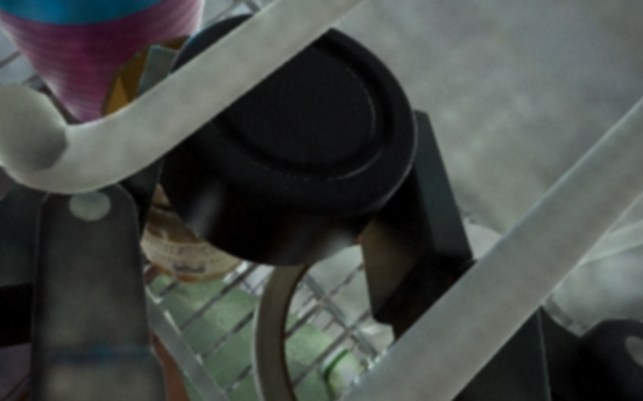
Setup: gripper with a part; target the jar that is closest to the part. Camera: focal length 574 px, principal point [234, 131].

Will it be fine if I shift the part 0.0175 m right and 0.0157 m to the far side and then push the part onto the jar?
Not yet. That move goes the wrong way. Swing the part's back end 10 degrees left and 14 degrees to the near side, pivoting on its bottom. Shift the part 0.0175 m left and 0.0157 m to the far side. Then guide it straight on.
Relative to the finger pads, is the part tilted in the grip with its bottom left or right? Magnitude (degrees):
2 degrees right
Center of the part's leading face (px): [268, 161]
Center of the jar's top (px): [186, 108]
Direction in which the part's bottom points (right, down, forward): [-0.21, 0.59, 0.78]
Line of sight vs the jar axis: 26 degrees
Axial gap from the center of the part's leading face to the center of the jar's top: 0.0102 m
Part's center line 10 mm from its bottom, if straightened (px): [273, 141]
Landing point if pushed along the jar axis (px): [264, 179]
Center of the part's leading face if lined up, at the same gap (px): [184, 85]
